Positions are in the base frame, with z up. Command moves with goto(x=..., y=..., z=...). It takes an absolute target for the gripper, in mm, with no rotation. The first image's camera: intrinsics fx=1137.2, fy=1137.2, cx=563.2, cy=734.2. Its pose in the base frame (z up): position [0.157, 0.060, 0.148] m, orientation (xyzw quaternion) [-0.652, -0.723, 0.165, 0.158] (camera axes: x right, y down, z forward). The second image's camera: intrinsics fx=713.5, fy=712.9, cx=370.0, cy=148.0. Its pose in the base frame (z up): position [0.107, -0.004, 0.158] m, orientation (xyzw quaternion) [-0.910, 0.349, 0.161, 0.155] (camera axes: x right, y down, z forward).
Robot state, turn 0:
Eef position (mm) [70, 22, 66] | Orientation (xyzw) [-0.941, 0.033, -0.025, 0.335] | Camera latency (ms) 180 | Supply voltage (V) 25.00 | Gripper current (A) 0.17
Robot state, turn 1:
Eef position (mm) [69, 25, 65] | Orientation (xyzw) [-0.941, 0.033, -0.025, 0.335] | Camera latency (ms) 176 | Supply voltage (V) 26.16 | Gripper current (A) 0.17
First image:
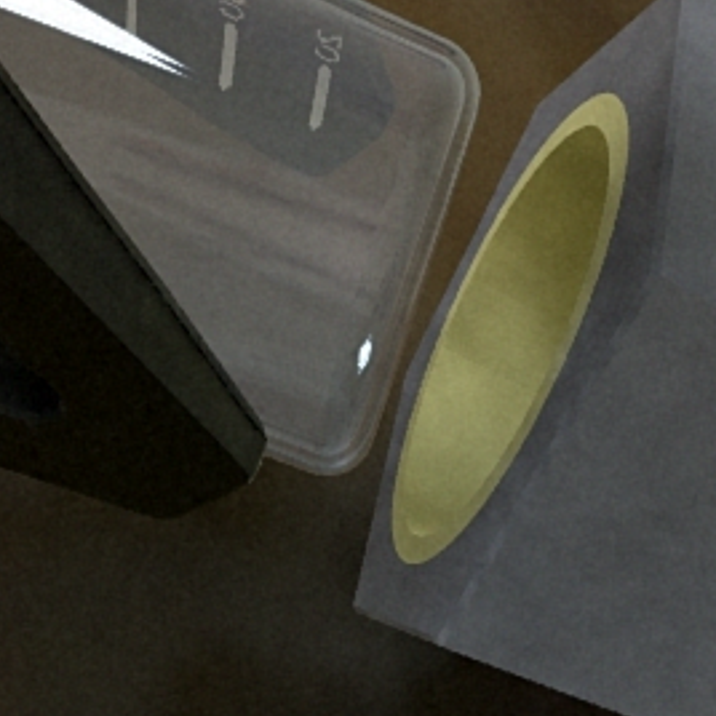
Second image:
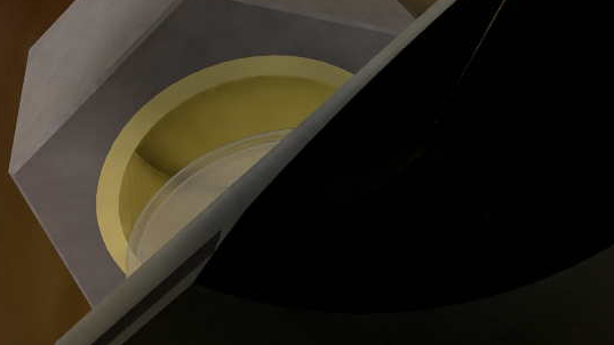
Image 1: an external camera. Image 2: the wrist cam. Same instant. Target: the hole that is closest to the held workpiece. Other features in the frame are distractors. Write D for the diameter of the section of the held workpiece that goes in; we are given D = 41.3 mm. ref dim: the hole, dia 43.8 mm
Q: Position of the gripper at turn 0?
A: [70, 22, 66]
